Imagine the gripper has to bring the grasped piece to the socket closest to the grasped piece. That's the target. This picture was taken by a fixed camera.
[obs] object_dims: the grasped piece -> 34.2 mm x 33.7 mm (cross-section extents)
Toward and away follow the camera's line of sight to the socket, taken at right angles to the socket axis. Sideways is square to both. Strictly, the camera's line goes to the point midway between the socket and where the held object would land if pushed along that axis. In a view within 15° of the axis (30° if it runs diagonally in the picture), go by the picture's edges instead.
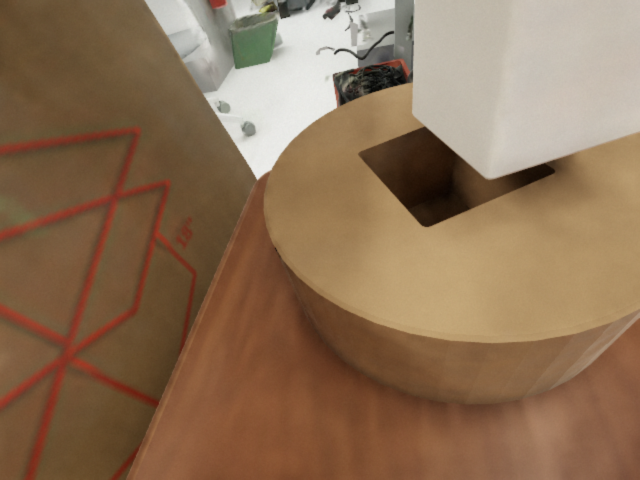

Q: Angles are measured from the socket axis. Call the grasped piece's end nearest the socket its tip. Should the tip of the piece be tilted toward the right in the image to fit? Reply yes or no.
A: no

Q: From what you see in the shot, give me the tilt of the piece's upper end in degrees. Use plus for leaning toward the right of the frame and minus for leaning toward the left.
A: -3°

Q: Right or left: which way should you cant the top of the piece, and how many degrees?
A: Right, 3 degrees

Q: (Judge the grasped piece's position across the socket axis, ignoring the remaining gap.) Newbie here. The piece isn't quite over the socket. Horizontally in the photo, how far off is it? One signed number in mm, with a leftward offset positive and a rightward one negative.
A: -13.5 mm

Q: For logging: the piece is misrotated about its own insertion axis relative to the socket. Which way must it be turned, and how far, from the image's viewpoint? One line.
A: counterclockwise 8 degrees

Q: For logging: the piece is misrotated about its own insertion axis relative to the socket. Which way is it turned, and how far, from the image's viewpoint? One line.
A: clockwise 8 degrees

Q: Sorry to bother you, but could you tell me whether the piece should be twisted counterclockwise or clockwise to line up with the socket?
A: Counterclockwise

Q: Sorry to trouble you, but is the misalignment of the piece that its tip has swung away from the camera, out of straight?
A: No

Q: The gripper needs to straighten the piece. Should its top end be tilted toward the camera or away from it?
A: toward
